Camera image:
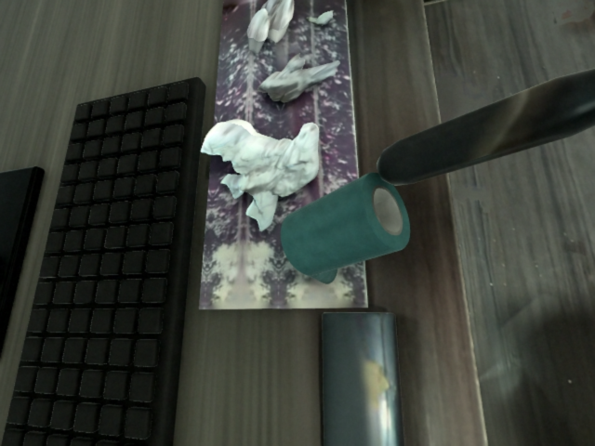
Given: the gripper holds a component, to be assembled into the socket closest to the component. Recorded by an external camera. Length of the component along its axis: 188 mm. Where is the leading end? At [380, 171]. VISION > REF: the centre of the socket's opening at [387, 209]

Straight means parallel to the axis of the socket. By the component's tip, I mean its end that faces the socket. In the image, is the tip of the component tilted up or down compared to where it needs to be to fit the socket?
up
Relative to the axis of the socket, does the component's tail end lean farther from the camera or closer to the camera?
farther
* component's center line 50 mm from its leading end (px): [512, 125]
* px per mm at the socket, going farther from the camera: 1.1
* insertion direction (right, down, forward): [-0.67, 0.32, 0.67]
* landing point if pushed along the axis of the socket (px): [375, 173]
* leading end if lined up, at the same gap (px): [392, 207]
